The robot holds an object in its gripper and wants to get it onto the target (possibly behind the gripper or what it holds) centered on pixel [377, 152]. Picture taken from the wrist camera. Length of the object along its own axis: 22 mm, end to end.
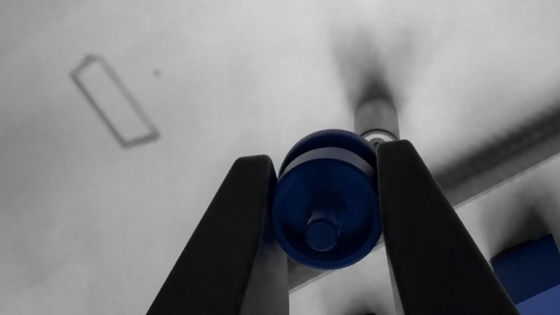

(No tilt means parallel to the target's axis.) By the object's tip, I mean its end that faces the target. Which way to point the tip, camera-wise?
Toward the camera.

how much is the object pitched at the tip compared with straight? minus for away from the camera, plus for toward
-11°

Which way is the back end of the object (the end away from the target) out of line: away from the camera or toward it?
Toward it

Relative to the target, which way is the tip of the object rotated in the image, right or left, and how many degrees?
Right, 2 degrees

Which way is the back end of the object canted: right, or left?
It's canted left.

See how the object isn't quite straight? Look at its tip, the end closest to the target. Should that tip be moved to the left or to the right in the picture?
Left

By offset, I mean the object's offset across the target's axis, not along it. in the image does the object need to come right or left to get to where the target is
right

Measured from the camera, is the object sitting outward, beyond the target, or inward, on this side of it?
Inward

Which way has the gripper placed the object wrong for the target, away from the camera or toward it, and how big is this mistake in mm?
Toward the camera, 10 mm.
